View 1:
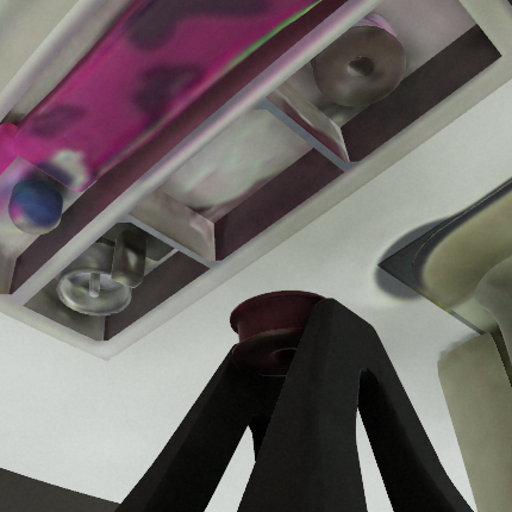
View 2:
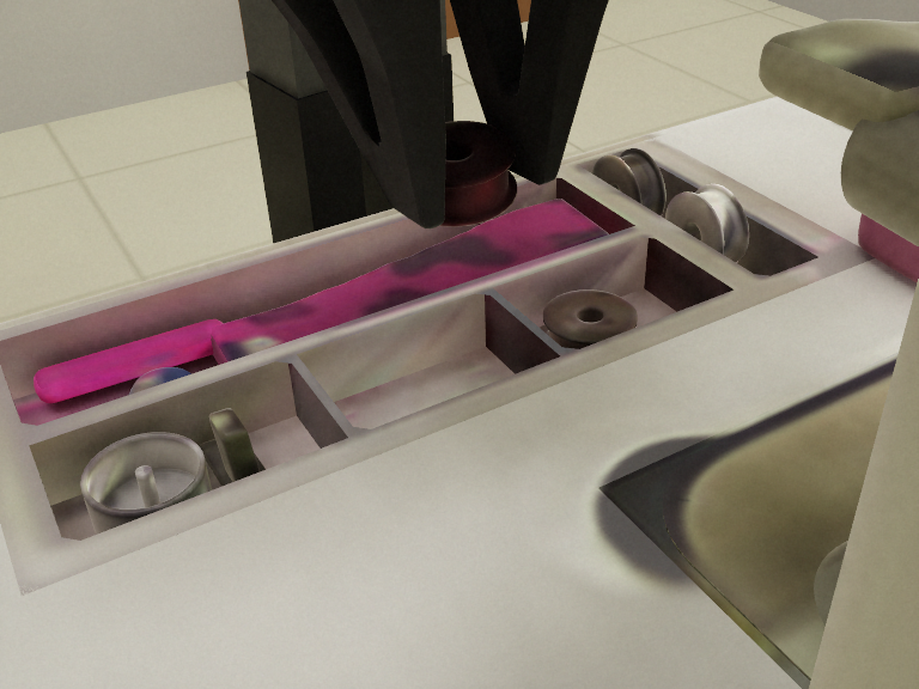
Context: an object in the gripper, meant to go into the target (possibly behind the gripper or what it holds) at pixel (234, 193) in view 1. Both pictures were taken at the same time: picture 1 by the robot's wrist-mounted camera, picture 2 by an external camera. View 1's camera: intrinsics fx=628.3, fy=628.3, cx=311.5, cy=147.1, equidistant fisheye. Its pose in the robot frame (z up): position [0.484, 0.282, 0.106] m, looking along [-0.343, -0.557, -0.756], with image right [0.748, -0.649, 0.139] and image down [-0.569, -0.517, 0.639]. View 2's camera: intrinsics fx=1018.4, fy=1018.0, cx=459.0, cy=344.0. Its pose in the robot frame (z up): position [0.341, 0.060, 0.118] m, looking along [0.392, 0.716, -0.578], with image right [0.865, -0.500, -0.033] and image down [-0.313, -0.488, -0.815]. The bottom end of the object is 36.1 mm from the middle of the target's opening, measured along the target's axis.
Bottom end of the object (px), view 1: (282, 316)
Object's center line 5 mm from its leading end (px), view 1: (285, 339)
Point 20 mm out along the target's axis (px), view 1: (238, 258)
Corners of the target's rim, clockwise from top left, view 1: (127, 213), (258, 102), (345, 172), (215, 265)
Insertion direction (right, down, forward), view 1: [-0.14, -0.64, 0.76]
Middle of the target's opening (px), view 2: (427, 355)
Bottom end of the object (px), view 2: (459, 192)
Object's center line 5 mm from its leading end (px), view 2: (457, 168)
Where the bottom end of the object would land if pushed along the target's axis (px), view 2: (465, 357)
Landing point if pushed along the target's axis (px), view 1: (265, 189)

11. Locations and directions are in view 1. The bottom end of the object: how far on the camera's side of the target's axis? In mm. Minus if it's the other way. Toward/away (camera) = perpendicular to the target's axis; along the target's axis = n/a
0.3

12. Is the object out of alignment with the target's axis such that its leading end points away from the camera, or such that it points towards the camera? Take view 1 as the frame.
Towards

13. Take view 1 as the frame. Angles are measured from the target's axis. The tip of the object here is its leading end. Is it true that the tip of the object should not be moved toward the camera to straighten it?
Yes

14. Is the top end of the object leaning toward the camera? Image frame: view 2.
Yes

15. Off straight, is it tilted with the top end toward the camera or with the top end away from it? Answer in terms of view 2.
Top toward
